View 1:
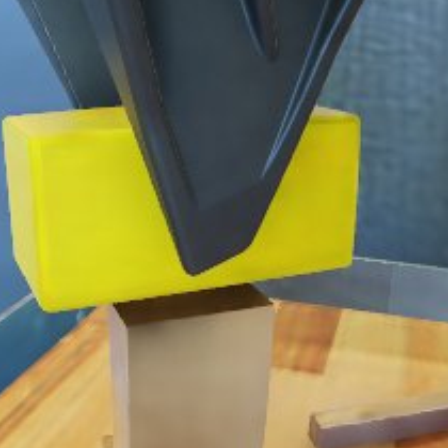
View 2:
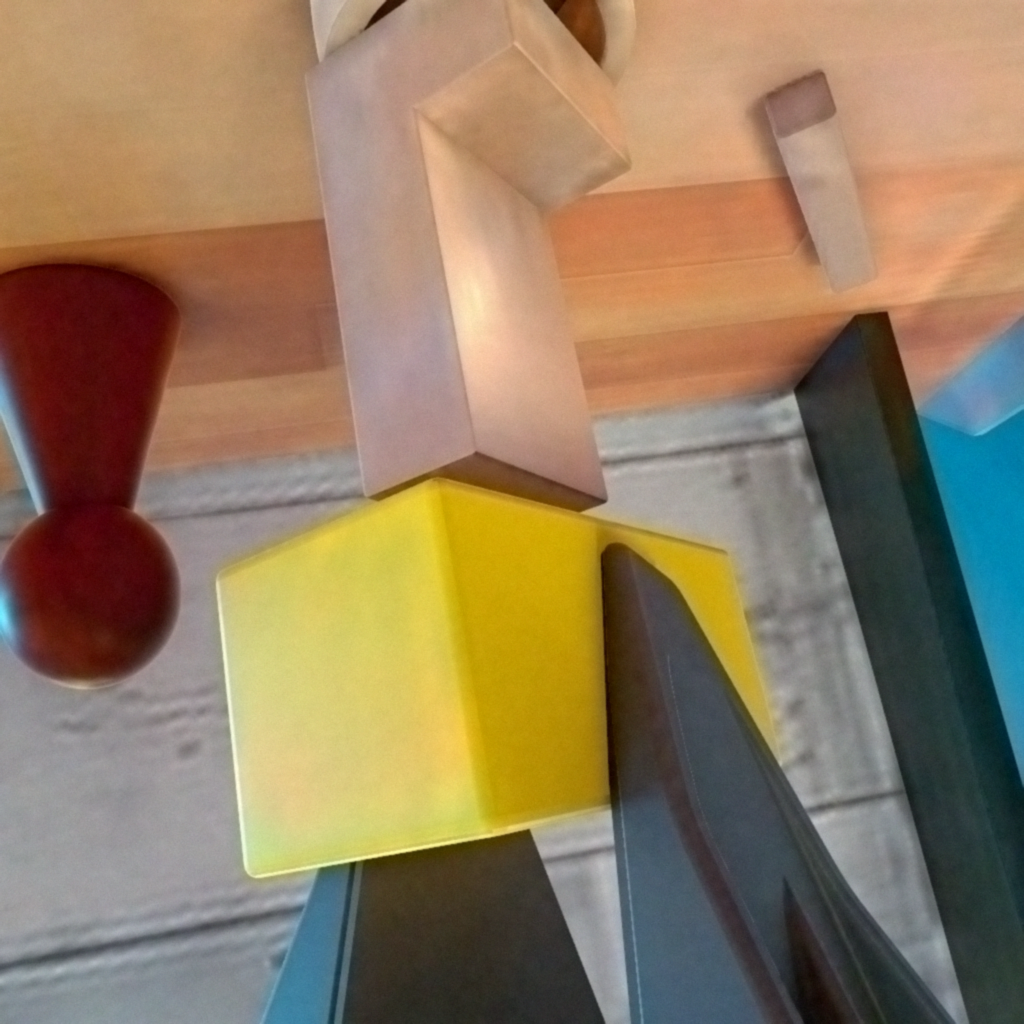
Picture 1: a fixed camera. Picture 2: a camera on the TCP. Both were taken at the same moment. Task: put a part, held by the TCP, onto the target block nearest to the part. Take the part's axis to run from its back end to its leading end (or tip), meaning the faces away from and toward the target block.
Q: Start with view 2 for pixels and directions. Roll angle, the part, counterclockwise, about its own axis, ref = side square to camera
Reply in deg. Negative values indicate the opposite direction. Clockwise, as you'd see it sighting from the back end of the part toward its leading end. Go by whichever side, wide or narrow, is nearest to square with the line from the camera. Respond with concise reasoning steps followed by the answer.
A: Across its leading end, its midline runs from (412, 592) to (618, 517)
Square to the camera, that would run from (381, 581) to (634, 533)
So it's rolled about 33° counterclockwise
=> 33
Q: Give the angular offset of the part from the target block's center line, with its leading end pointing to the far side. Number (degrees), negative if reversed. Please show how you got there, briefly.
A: Leading end at (508, 557)
20 mm back along its center line: (542, 736)
If it were straight, that would be at (541, 736)
The difference has a component of 0.2 px to the far side
At about 0.71 px/mm, that's 0.2 / 0.71 = 0.3 mm
Its back end leans asin(0.3 / 20) = 1° that way, so its leading end points to the near side
=> -1
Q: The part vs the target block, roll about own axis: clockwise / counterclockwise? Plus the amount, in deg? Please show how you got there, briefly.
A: Across its leading end, its midline runs from (412, 592) to (618, 517)
Matched to the target block, that would run from (409, 591) to (621, 518)
So it's rolled about 2° counterclockwise
=> Counterclockwise, 2°
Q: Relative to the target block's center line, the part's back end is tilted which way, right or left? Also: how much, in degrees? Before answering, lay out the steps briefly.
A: Leading end at (508, 557)
20 mm back along its center line: (542, 736)
If it were straight, that would be at (541, 736)
The difference has a component of 1.1 px right
At about 9.39 px/mm, that's 1.1 / 9.39 = 0.1 mm
Its back end leans asin(0.1 / 20) = 0° that way
=> 0°
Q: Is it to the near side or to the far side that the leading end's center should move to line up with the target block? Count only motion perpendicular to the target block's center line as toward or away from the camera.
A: Far side
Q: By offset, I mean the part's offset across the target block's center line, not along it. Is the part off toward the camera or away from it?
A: toward
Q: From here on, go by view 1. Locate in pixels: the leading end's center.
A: (181, 262)
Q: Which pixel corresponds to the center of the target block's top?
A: (190, 298)
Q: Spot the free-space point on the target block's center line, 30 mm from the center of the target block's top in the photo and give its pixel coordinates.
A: (187, 142)
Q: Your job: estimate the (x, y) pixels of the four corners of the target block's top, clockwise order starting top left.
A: (105, 294), (242, 274), (276, 302), (127, 326)
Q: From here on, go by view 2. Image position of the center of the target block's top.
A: (499, 501)
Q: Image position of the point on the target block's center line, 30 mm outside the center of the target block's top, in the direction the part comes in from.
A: (547, 763)
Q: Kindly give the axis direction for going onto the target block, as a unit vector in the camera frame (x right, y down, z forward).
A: [-0.18, -0.94, 0.30]
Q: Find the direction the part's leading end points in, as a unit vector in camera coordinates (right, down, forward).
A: [-0.18, -0.94, 0.29]
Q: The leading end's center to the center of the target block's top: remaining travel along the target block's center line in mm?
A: 7.3 mm
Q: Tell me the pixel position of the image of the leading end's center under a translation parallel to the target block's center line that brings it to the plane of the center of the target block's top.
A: (497, 497)
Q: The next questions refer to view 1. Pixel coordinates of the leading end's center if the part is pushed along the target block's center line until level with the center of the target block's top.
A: (182, 298)
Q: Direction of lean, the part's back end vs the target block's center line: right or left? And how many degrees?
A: Right, 1°
